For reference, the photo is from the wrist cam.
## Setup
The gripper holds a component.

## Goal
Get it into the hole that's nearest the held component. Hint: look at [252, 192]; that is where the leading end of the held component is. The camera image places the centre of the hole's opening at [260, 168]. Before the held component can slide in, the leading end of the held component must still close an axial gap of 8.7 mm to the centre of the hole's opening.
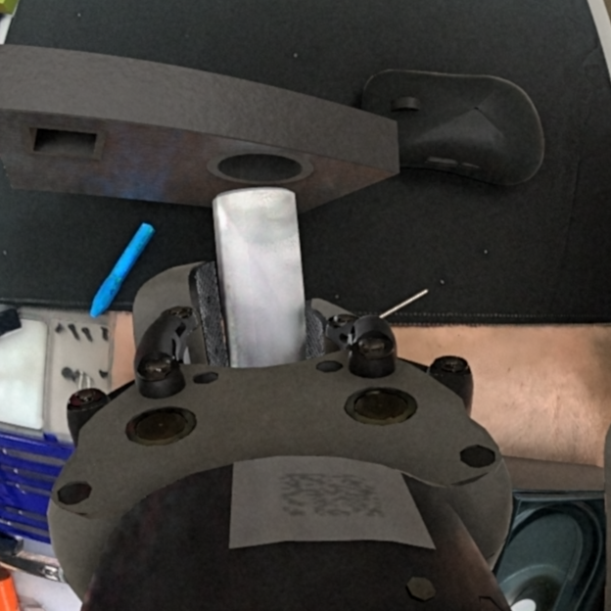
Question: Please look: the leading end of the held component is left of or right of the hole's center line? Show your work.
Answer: Leading end at [252, 192], hole at [260, 168]
Gap along the axis ≈ 8.7 mm
Pushed straight in, it lands at [253, 170]
Its miss has a component of 6.2 px left
Scale that way ≈ 2.67 px/mm
Offset = 6.2 / 2.67 = 2.3 mm
So: left
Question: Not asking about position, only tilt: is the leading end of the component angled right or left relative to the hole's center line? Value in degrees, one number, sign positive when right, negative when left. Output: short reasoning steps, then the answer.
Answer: Leading end at [252, 192]
50 mm back along its center line: [264, 326]
If it were straight, that would be at [248, 327]
The difference has a component of 15.9 px right
At about 2.74 px/mm, that's 15.9 / 2.74 = 5.8 mm
Its back end leans asin(5.8 / 50) = 7° that way, so its leading end points left
So: -7
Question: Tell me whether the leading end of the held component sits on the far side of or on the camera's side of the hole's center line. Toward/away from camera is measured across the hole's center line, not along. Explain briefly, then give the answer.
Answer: Leading end at [252, 192], hole at [260, 168]
Gap along the axis ≈ 8.7 mm
Pushed straight in, it lands at [253, 170]
Its miss has a component of 1.6 px away from the camera
Scale that way ≈ 0.85 px/mm
Offset = 1.6 / 0.85 = 1.9 mm
So: far side
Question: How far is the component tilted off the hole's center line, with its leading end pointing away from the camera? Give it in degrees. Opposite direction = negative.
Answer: -6
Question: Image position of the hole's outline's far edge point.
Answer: [259, 181]
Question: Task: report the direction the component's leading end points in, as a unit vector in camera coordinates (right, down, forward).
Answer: [-0.09, -1.00, -0.02]
